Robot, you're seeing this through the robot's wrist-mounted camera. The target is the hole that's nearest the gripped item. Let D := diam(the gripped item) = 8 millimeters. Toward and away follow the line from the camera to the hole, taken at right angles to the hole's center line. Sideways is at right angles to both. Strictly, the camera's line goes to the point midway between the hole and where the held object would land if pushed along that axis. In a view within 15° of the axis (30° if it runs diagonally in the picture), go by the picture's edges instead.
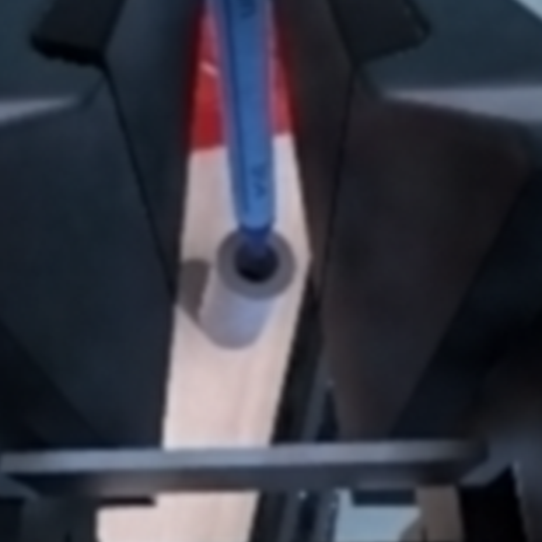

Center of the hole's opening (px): [256, 261]
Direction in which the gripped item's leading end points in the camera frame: [0.07, 0.59, 0.80]
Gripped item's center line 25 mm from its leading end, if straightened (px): [282, 198]
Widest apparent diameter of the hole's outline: 47 px
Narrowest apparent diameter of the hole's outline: 43 px
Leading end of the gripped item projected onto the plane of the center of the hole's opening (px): [256, 259]
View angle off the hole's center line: 23 degrees
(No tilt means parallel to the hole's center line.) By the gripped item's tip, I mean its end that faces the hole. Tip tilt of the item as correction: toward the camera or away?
As correction, the tip should be tilted 8° away from the camera.
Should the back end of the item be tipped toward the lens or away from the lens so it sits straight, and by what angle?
Toward the lens, 8°
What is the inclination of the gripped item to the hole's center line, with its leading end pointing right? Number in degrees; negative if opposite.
15
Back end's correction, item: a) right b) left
a
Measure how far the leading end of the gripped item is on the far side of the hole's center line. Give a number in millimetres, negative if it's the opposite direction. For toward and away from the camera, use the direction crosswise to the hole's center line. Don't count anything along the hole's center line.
0.4
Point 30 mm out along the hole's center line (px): [284, 194]
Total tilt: 17 degrees
